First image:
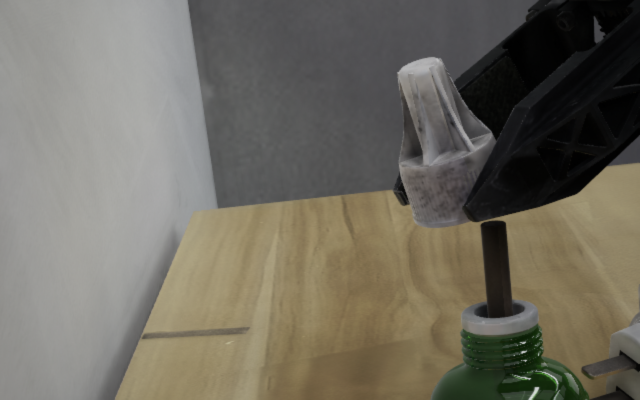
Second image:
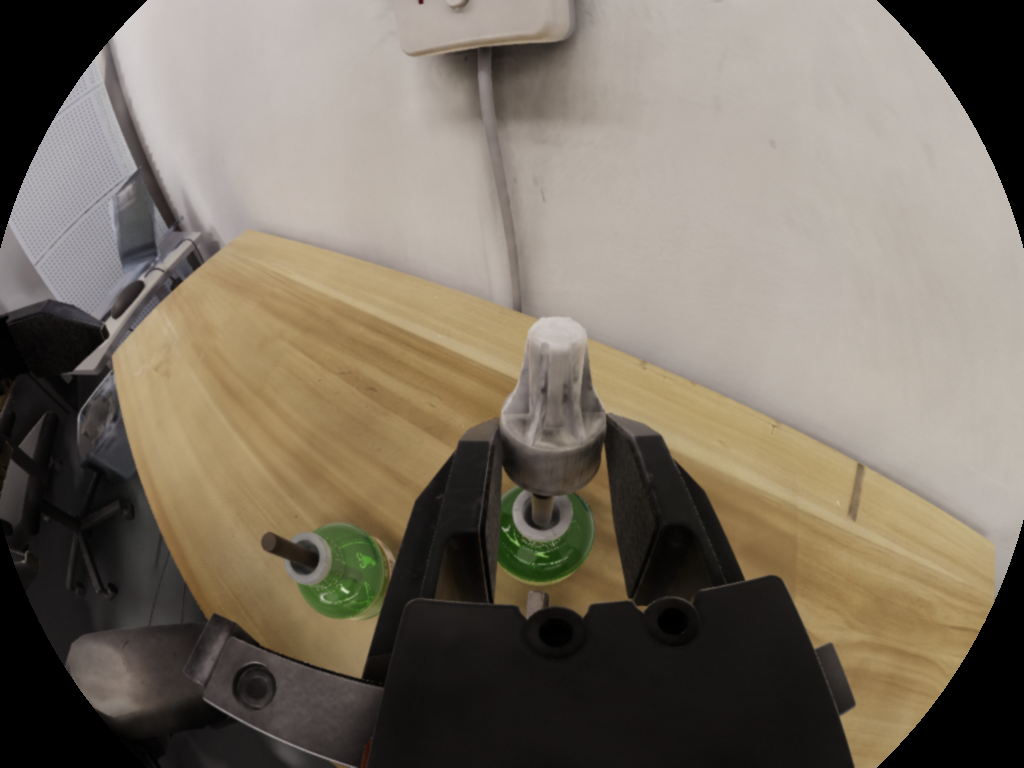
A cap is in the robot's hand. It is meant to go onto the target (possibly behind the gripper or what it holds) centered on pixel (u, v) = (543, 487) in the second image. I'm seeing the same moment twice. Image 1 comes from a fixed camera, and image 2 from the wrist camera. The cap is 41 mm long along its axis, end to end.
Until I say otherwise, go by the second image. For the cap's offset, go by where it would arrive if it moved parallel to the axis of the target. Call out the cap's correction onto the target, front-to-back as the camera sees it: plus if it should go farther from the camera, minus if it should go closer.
-7.7 mm
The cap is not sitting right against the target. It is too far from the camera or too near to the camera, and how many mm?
Too far from the camera, by 7.7 mm.
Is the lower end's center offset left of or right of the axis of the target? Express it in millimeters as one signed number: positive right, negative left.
+1.5
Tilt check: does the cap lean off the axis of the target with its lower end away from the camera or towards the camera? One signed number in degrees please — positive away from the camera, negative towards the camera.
-13.6
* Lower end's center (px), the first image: (463, 204)
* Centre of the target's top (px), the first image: (493, 223)
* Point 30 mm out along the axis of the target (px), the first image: (483, 114)
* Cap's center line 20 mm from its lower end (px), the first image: (441, 137)
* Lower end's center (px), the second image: (551, 454)
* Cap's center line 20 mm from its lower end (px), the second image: (554, 402)
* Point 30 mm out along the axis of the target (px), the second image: (545, 439)
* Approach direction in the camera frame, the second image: [0.06, 0.59, 0.80]
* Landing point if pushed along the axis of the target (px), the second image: (550, 463)
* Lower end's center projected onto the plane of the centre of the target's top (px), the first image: (465, 227)
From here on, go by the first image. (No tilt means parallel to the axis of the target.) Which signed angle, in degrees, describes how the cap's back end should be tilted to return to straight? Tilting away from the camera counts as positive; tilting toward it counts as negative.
+7.3°
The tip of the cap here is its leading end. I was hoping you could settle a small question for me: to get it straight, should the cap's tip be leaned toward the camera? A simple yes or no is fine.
Yes
